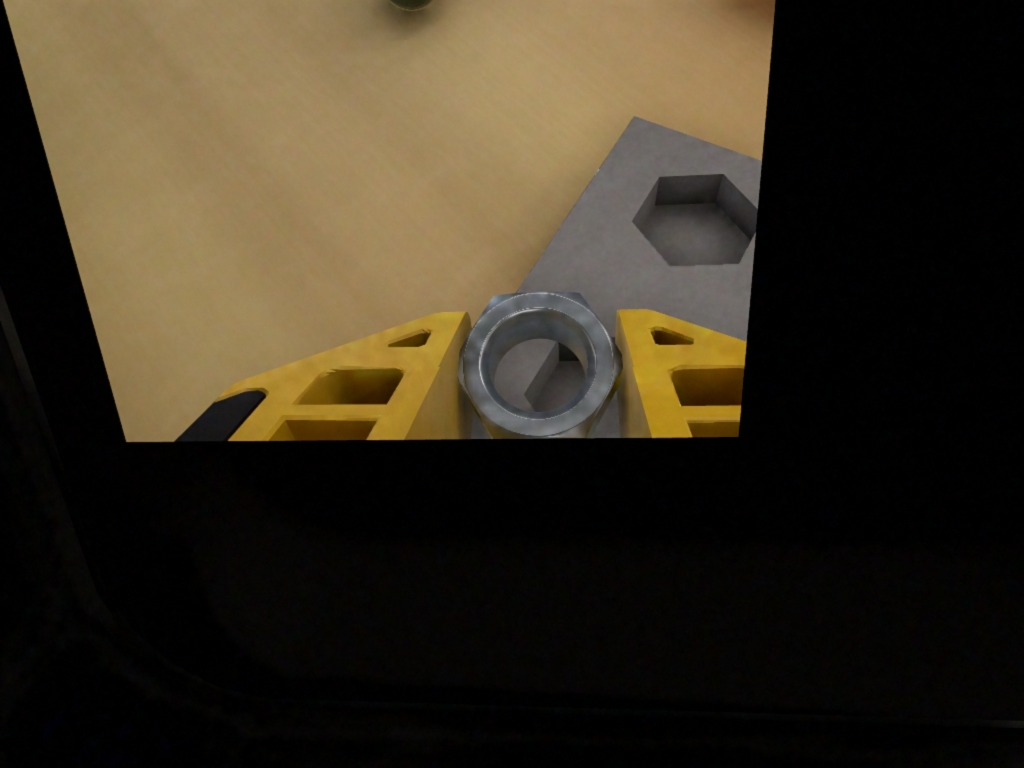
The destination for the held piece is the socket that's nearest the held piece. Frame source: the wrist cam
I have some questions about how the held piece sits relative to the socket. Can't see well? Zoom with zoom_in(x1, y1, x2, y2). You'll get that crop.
zoom_in(330, 200, 740, 610)
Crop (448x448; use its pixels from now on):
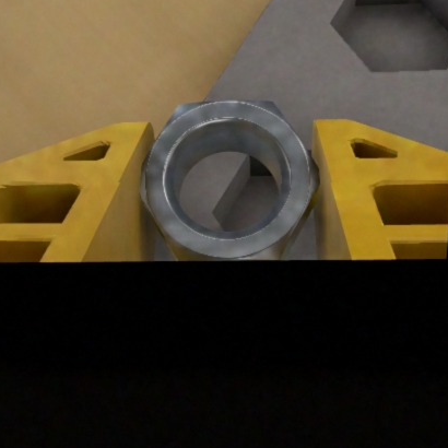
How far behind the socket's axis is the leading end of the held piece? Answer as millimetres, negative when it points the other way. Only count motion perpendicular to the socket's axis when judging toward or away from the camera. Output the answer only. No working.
-7.9
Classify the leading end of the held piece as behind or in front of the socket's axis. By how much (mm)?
in front, 7.9 mm
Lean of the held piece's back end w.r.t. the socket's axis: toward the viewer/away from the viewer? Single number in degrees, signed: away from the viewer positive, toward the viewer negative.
-10
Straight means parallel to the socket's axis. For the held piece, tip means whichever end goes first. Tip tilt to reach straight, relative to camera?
10° toward the camera.
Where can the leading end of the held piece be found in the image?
(229, 201)
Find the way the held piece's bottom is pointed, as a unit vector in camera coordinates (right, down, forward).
[0.07, 0.28, 0.96]
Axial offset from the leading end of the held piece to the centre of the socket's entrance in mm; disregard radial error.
19.8 mm
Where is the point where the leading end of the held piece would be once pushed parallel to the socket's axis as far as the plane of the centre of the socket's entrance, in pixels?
(234, 253)
